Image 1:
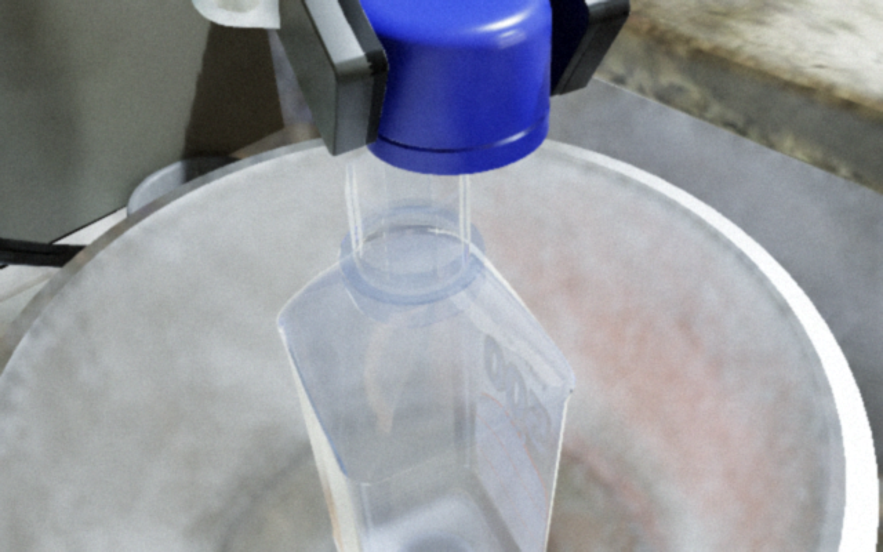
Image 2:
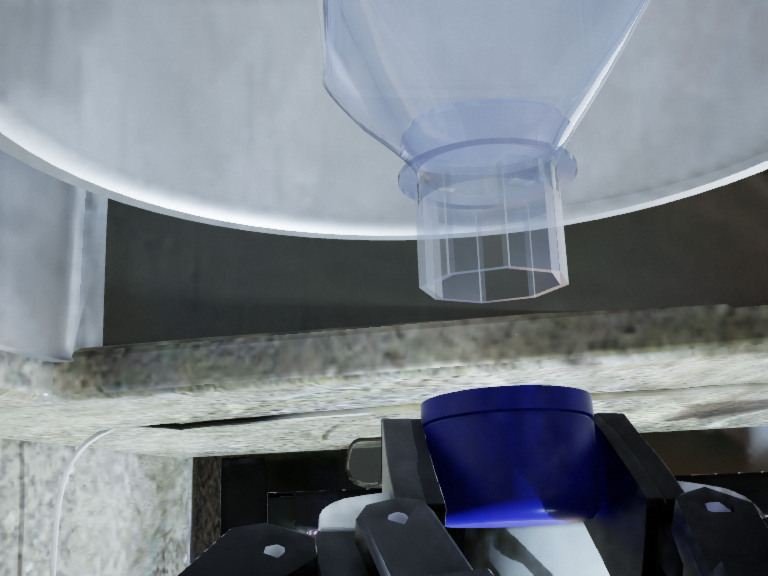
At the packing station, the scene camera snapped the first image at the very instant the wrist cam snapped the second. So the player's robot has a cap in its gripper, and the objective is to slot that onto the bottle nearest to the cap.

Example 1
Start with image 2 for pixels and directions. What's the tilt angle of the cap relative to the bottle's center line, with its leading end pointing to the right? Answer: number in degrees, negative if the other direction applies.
0

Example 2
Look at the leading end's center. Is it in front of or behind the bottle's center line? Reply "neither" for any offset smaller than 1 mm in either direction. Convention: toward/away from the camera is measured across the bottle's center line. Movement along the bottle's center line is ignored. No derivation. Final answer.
Behind

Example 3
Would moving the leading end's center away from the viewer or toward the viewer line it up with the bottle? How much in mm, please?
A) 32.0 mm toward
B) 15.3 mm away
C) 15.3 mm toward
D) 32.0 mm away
C

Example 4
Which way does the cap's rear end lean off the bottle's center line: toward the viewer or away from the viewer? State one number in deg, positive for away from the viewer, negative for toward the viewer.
-3

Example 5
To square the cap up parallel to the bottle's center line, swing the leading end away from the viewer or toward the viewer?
Toward
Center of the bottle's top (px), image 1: (407, 174)
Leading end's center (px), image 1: (455, 125)
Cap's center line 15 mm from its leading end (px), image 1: (450, 39)
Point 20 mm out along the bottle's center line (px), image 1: (400, 83)
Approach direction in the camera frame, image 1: [0.03, 0.73, 0.68]
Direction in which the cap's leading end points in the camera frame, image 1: [0.06, 0.76, 0.64]
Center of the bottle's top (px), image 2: (494, 286)
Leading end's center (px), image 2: (505, 402)
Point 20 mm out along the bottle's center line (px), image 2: (502, 401)
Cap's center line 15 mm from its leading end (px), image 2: (511, 484)
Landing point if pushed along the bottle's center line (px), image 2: (498, 306)
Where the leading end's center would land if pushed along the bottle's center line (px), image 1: (456, 210)
